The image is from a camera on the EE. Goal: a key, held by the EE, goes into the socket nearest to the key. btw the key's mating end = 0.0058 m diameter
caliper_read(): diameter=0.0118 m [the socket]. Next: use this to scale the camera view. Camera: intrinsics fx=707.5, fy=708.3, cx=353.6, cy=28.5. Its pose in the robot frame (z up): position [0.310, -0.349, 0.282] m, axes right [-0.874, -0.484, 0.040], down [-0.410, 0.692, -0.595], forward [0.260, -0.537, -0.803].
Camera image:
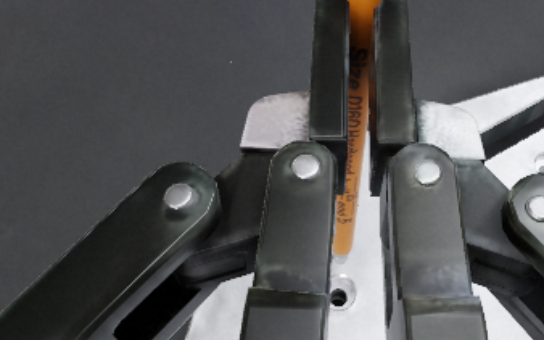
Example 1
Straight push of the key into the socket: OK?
No. Tilt the key's top 5° nearer to the camera, pivoting on its leading end. Shift the key 5.0 mm nearer to the camera. Then slide it straight in.
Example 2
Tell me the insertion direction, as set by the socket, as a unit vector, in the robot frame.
[0.00, 0.00, -1.00]
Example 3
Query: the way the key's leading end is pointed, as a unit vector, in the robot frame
[-0.03, 0.08, -1.00]
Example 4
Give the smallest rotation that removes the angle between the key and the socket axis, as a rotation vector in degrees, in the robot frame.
[-5, -2, 0]
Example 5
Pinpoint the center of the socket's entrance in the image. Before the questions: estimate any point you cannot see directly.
(338,292)
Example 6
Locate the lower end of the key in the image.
(340,259)
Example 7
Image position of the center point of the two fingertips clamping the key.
(361,19)
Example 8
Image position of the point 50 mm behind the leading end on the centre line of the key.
(346,186)
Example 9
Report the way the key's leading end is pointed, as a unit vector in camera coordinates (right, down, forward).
[-0.05, 0.66, 0.75]
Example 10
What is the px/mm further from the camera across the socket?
2.8
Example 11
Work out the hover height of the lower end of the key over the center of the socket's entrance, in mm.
21.0 mm
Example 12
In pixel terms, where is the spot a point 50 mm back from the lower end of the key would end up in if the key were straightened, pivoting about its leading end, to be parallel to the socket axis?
(344,200)
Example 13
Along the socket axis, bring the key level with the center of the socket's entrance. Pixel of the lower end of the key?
(338,278)
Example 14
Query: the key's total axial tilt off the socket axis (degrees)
5°
